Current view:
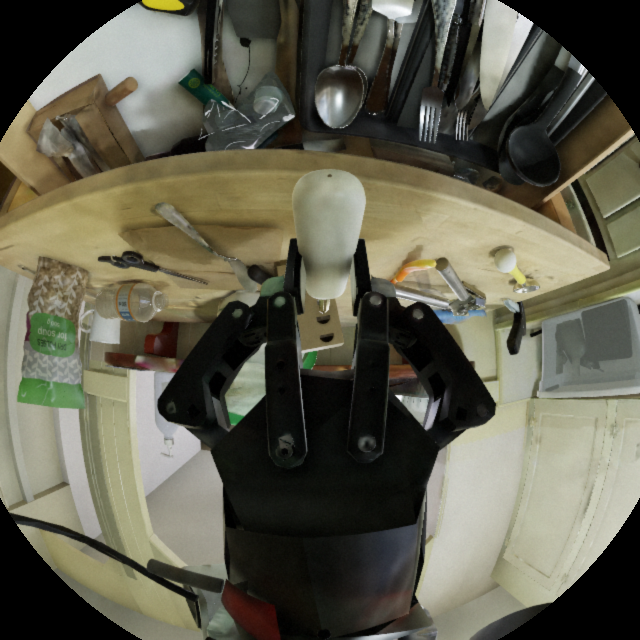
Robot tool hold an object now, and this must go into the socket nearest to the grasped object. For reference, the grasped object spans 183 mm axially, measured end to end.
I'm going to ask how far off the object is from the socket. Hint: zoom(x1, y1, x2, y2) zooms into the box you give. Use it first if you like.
zoom(280, 260, 380, 360)
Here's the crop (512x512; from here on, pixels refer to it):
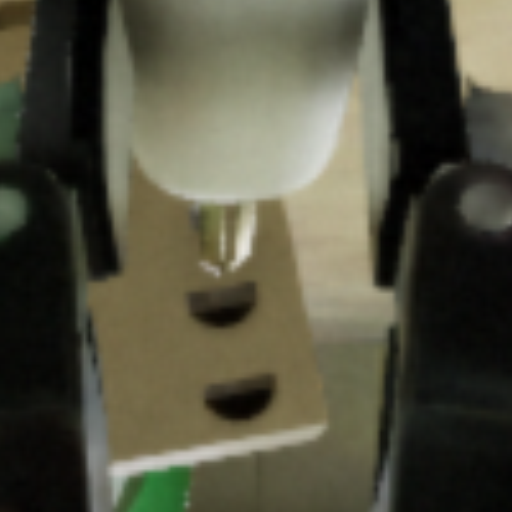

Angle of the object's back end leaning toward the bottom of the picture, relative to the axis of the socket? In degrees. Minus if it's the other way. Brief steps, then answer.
Leading end at (225, 271)
50 mm back along its center line: (230, 187)
If it were straight, that would be at (224, 206)
The difference has a component of 19.5 px toward the top of the picture
At about 6.05 px/mm, that's 19.5 / 6.05 = 3.2 mm
Its back end leans asin(3.2 / 50) = 4° that way, so its leading end points toward the bottom of the picture
Answer: -4

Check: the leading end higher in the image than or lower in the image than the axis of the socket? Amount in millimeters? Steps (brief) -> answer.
Leading end at (225, 271), socket at (224, 306)
Gap along the axis ≈ 19.8 mm
Pushed straight in, it lands at (226, 290)
Its miss has a component of 16.1 px toward the top of the picture
Scale that way ≈ 4.64 px/mm
Offset = 16.1 / 4.64 = 3.5 mm
Answer: 3.5 mm higher

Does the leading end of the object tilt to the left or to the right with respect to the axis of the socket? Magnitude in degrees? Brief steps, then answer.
Leading end at (225, 271)
50 mm back along its center line: (230, 187)
If it were straight, that would be at (224, 206)
The difference has a component of 6.1 px to the right
At about 6.27 px/mm, that's 6.1 / 6.27 = 1.0 mm
Its back end leans asin(1.0 / 50) = 1° that way, so its leading end points to the left
Answer: 1° left

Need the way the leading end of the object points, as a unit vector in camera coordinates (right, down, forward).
[0.00, 0.24, 0.97]
